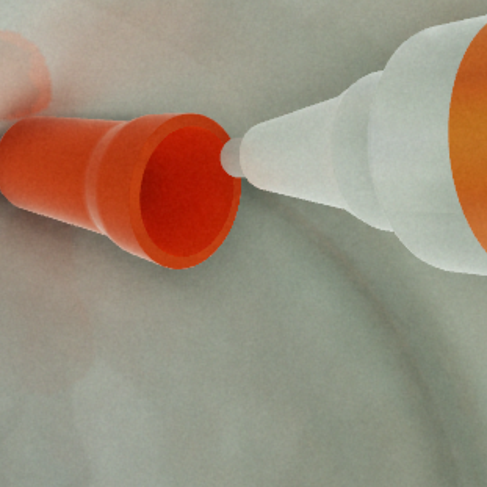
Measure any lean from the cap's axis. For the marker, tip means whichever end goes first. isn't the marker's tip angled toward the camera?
no

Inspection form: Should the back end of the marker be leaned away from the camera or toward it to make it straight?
The back end should be leaned 12° away from the camera.

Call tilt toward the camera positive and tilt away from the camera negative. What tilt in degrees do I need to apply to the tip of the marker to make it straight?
+12°

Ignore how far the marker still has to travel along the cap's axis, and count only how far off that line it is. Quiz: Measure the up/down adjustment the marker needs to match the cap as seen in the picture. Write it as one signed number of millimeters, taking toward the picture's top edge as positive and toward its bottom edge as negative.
-4 mm

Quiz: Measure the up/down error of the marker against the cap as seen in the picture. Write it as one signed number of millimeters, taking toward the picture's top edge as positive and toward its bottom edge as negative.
+4 mm

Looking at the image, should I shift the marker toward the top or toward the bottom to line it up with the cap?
Shift it toward the bottom of the image.

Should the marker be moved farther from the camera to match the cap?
No

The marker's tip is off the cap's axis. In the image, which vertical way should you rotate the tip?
Up

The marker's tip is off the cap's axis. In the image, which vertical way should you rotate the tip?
Up
